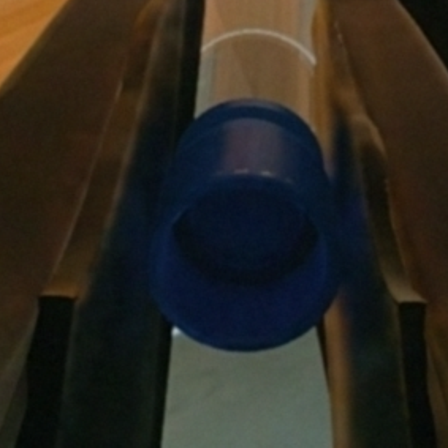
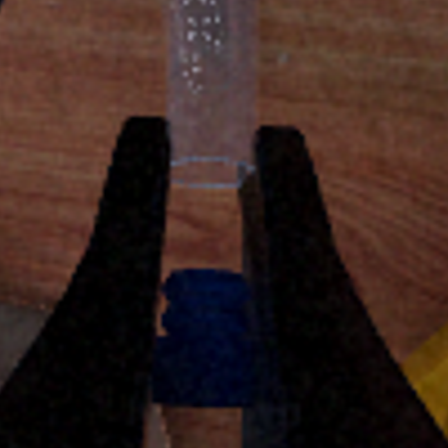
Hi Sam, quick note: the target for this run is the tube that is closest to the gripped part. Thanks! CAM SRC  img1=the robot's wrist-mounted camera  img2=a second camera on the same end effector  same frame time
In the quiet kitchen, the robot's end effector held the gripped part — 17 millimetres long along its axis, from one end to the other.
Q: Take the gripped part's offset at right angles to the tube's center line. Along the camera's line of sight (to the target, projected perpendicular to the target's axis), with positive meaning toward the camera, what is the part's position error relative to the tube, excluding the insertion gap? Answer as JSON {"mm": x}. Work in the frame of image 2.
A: {"mm": -1.6}

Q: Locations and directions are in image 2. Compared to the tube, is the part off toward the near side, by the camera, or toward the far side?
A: Toward the far side, 1.6 mm.

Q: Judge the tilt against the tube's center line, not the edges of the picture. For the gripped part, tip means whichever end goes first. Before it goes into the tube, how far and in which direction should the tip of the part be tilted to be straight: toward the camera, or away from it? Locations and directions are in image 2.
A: 6° away from the camera

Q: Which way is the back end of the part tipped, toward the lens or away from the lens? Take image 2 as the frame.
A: Away from the lens

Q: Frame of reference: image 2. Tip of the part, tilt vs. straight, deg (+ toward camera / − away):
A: 6°
